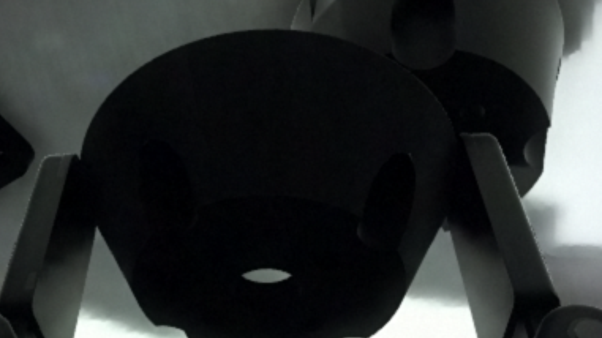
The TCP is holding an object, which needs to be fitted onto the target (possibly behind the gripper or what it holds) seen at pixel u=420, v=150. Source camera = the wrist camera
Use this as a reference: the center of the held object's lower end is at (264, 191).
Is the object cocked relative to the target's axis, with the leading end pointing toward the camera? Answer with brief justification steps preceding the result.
Leading end at (264, 191)
20 mm back along its center line: (266, 270)
If it were straight, that would be at (248, 266)
The difference has a component of 2.5 px away from the camera
At about 3.74 px/mm, that's 2.5 / 3.74 = 0.7 mm
Its back end leans asin(0.7 / 20) = 2° that way, so its leading end points toward the camera
Answer: Yes
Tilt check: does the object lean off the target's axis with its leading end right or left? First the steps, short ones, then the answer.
Leading end at (264, 191)
20 mm back along its center line: (266, 270)
If it were straight, that would be at (248, 266)
The difference has a component of 17.7 px right
At about 5.65 px/mm, that's 17.7 / 5.65 = 3.1 mm
Its back end leans asin(3.1 / 20) = 9° that way, so its leading end points left
Answer: Left
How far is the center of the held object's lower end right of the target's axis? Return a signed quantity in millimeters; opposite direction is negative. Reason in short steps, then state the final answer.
Leading end at (264, 191), target at (420, 150)
Gap along the axis ≈ 15.0 mm
Pushed straight on, it lands at (275, 144)
Its miss has a component of 145.4 px left
Scale that way ≈ 4.91 px/mm
Offset = 145.4 / 4.91 = 29.6 mm
Answer: -29.6
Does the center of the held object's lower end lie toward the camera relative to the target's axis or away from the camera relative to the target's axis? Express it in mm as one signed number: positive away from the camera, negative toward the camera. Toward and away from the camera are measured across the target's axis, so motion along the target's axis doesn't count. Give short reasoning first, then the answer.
Leading end at (264, 191), target at (420, 150)
Gap along the axis ≈ 15.0 mm
Pushed straight on, it lands at (275, 144)
Its miss has a component of 5.6 px away from the camera
Scale that way ≈ 3.75 px/mm
Offset = 5.6 / 3.75 = 1.5 mm
Answer: 1.5
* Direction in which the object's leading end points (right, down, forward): [0.06, -0.69, 0.72]
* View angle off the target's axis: 39°
